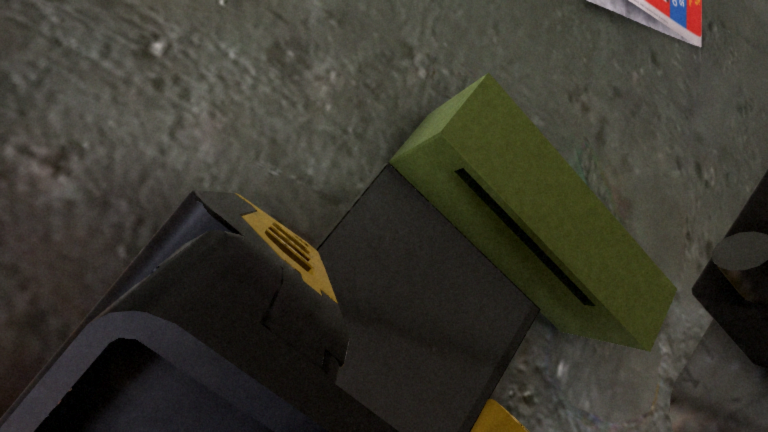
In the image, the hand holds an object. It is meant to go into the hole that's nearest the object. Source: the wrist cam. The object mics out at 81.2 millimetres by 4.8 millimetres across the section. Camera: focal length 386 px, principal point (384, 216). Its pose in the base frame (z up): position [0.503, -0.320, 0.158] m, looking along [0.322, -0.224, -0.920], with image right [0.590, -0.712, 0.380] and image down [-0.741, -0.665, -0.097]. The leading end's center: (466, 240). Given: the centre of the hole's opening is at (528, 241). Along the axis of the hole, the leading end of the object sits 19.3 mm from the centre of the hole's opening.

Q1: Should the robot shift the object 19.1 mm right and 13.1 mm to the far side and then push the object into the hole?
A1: Yes. It's already straight, so go ahead.

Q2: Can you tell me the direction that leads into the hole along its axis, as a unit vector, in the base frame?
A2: [1.00, 0.00, 0.00]

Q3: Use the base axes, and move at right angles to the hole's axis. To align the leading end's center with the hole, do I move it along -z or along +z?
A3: -z

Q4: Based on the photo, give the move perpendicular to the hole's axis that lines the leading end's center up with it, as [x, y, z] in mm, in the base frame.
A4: [0.0, -23.1, -1.6]
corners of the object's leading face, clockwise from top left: (383, 164), (389, 162), (540, 309), (531, 307)
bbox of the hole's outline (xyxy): [454, 167, 596, 306]
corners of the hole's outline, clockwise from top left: (454, 171), (463, 167), (596, 306), (584, 304)
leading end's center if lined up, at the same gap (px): (504, 280)
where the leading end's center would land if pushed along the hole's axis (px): (492, 201)
